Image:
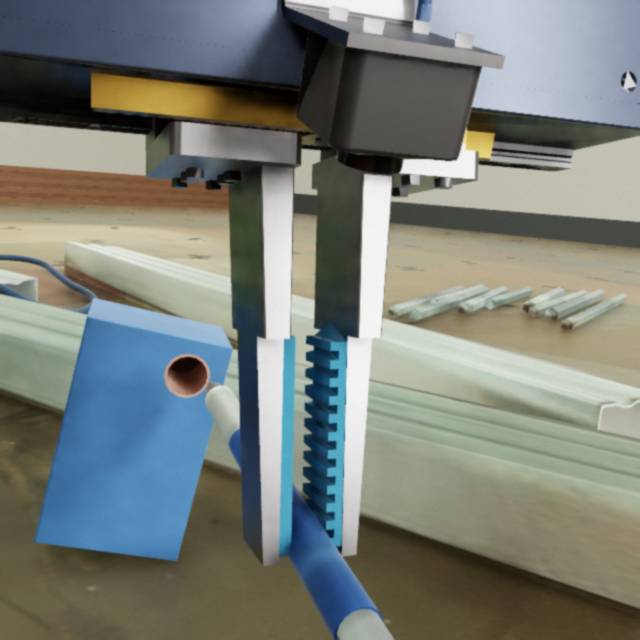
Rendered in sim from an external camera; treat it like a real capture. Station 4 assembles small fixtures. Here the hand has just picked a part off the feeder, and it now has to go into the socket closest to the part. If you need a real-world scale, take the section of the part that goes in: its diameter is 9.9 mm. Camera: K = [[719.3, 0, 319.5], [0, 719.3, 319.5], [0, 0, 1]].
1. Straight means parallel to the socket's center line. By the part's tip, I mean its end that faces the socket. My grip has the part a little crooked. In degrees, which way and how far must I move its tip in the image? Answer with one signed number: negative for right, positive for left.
-5.3°
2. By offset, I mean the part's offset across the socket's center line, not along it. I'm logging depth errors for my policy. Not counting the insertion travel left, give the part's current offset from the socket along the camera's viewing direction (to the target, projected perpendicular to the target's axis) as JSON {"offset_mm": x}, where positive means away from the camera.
{"offset_mm": -1}
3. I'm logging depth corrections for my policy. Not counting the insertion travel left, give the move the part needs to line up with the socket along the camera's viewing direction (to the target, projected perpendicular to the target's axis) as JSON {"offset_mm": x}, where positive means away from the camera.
{"offset_mm": 1}
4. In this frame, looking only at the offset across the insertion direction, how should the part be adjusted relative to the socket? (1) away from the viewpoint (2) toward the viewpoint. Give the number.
1
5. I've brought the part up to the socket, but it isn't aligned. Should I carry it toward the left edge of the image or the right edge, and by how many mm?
The left edge, 7 mm
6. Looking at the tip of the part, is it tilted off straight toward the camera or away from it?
Toward
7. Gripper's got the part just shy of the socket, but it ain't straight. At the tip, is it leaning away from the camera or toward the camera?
Toward
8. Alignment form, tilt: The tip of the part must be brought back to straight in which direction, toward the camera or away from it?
The tip must be brought back 5.6° away from the camera.
